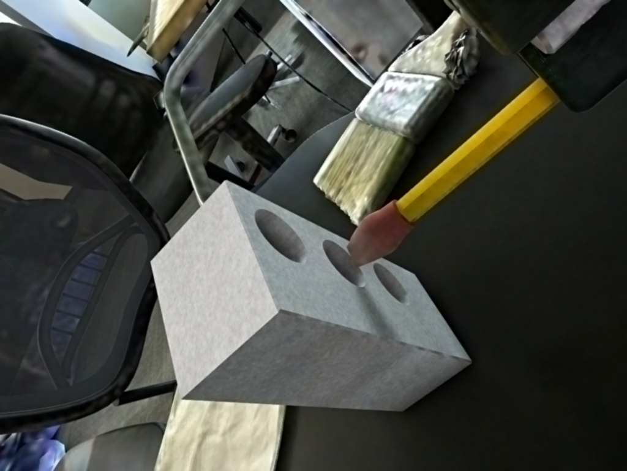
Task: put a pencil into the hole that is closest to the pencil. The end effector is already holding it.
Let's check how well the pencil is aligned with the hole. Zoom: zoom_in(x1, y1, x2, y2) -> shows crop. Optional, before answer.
zoom_in(300, 150, 470, 320)
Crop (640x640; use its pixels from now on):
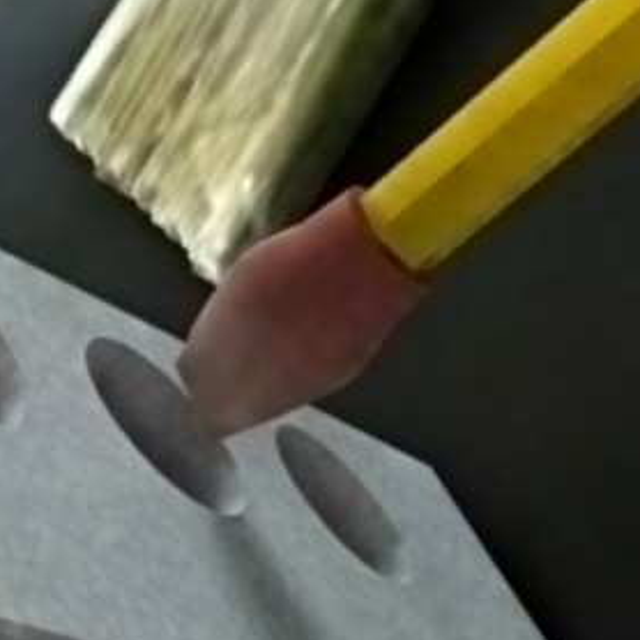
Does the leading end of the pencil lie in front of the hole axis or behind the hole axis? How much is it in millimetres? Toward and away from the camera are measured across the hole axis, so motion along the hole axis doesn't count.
2.1 mm behind
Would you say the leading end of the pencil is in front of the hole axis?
no
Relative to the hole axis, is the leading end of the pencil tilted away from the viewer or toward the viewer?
away
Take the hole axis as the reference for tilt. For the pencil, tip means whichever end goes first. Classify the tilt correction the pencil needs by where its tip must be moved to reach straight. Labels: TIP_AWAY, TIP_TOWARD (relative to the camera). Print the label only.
TIP_TOWARD
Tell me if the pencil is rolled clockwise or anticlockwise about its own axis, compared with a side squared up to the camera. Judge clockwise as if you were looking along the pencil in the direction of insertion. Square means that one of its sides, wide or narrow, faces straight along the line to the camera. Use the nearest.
clockwise
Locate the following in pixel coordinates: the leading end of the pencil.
[195, 404]
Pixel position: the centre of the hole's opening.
[166, 424]
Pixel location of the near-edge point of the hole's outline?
[137, 450]
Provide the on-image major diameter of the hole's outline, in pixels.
228
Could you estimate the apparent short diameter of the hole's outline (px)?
73
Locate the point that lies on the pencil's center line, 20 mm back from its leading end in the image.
[379, 246]
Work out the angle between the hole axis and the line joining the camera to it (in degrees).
71
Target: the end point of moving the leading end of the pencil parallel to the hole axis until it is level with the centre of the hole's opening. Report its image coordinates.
[175, 421]
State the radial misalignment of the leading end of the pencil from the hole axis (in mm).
2.1
